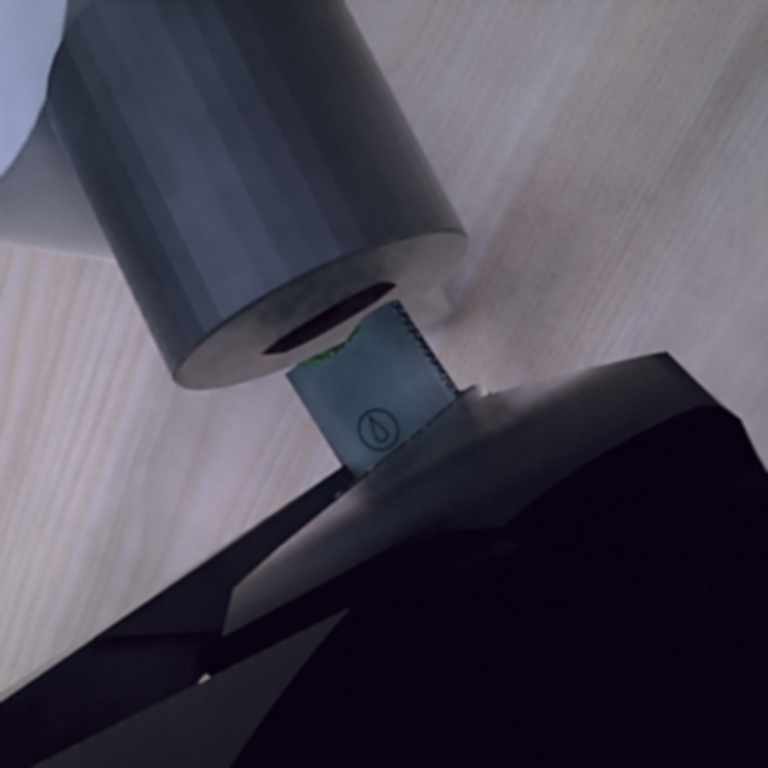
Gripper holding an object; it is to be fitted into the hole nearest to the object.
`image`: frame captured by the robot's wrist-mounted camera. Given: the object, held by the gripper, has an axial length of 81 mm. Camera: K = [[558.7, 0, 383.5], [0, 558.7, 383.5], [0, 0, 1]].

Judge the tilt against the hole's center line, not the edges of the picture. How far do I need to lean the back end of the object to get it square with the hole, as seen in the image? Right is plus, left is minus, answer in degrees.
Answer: -6.0°

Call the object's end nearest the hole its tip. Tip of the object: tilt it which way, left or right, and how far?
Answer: 6.0° to the right

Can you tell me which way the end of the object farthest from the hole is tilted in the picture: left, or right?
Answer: Right

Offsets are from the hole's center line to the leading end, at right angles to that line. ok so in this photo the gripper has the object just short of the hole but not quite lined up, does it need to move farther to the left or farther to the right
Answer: farther to the left

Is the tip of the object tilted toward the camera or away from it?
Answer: toward

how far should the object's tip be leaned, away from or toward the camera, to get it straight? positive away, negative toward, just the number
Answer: +3.5°

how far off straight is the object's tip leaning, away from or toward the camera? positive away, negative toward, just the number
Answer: -3.5°
